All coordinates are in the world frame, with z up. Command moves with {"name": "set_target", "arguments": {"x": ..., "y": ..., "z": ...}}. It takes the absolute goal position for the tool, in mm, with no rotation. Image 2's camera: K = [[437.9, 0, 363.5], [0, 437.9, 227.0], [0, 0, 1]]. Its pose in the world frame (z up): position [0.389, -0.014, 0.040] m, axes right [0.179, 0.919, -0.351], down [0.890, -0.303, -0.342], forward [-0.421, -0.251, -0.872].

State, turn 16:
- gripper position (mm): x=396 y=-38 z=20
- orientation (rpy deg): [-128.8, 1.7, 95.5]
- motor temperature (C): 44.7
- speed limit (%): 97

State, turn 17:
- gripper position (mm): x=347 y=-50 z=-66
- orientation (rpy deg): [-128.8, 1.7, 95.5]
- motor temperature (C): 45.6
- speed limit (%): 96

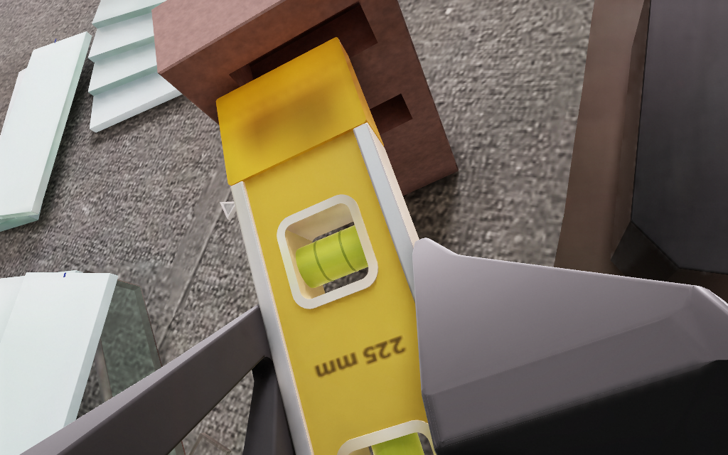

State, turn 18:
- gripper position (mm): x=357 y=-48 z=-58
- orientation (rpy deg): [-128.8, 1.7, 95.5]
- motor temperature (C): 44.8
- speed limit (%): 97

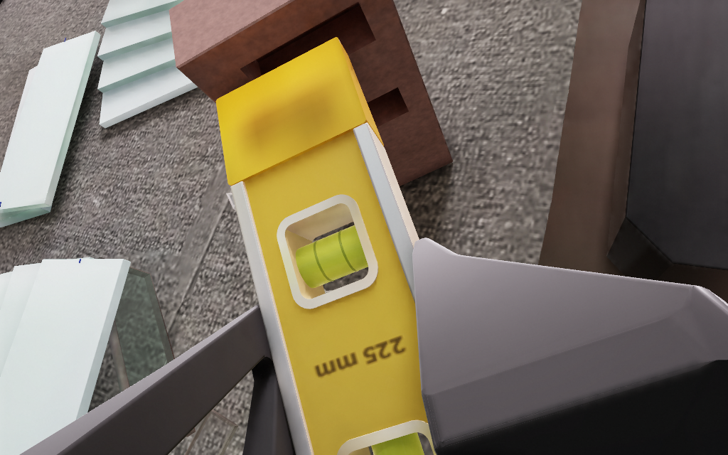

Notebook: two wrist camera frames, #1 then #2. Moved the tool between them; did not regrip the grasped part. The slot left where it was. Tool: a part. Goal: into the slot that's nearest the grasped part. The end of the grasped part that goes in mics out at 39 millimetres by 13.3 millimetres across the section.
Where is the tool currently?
x=357 y=-48 z=-58
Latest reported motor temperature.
44.8 C
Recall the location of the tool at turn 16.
x=396 y=-38 z=20
